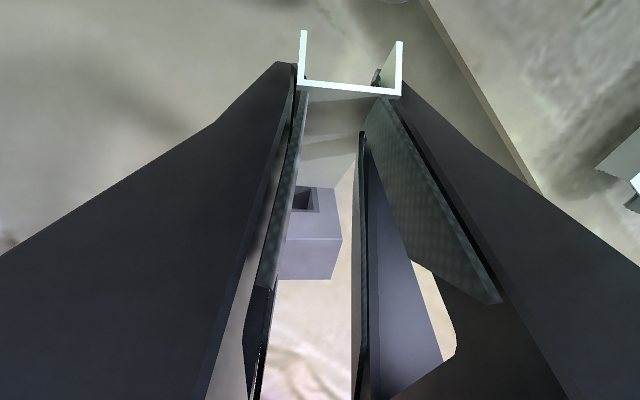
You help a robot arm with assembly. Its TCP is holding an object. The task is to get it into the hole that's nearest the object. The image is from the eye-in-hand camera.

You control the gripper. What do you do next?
Tilt the object's back end 33 deg away from the camera, pivoting on its leading end. Roll it 5 deg counterclockwise, as seen from its back end. Move the object 0.69 cm left and 0.53 cm away from the camera. Then slide it straight in.
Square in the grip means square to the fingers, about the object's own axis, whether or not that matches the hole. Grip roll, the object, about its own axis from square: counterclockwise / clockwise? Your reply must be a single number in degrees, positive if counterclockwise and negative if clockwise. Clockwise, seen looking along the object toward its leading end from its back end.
2
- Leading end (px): (311, 173)
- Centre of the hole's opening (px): (288, 197)
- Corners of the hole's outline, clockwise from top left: (263, 185), (311, 187), (313, 209), (263, 208)
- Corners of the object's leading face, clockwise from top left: (288, 158), (335, 162), (334, 188), (286, 184)
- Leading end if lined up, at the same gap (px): (293, 160)
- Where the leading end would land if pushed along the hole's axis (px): (304, 210)
